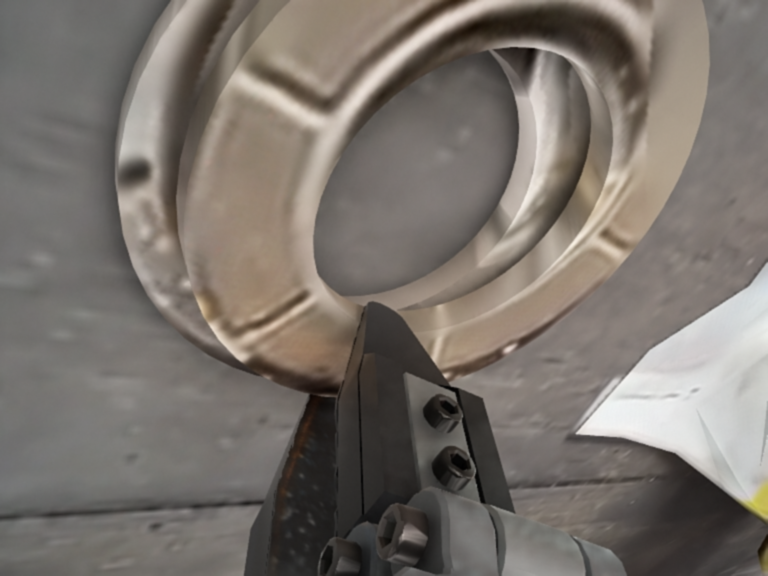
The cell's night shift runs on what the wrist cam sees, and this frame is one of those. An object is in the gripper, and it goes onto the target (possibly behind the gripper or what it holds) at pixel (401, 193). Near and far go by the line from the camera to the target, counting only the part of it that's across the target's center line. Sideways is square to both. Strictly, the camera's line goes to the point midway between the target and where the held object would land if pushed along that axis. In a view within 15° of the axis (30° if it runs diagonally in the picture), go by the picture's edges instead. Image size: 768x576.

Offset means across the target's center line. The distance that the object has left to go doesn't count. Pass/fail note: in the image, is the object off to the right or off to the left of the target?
Off to the right
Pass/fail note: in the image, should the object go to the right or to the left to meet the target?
To the left
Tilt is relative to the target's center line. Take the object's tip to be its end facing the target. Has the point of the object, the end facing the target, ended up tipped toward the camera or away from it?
Toward the camera
